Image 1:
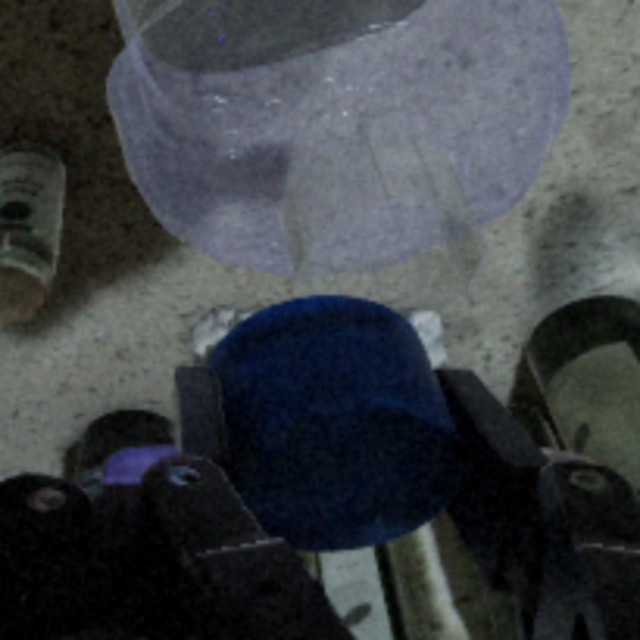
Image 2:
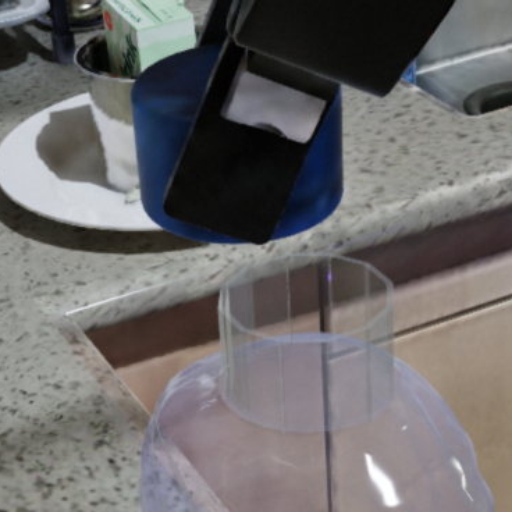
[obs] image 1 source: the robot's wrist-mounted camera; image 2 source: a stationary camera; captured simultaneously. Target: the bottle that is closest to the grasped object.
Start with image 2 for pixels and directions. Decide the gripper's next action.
Shift the grasped object 11.9 mm right and 15.9 mm toward the camera. Then guide it straight on.
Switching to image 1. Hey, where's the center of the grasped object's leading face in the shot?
(311, 370)
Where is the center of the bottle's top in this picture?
(390, 270)
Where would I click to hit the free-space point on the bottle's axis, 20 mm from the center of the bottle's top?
(415, 347)
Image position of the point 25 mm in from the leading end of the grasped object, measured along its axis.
(338, 481)
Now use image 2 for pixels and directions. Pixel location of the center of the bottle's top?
(305, 295)
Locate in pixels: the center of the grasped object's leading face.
(242, 197)
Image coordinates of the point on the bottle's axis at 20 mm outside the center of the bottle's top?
(301, 208)
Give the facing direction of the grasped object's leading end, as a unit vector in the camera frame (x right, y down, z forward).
[0.07, 0.85, 0.52]
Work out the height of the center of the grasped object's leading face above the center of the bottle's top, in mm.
14.9 mm
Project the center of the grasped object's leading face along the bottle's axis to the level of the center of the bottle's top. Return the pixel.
(245, 260)
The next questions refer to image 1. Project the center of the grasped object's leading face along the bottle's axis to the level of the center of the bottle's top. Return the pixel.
(300, 314)
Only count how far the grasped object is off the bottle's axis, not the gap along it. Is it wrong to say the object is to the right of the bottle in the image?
Yes
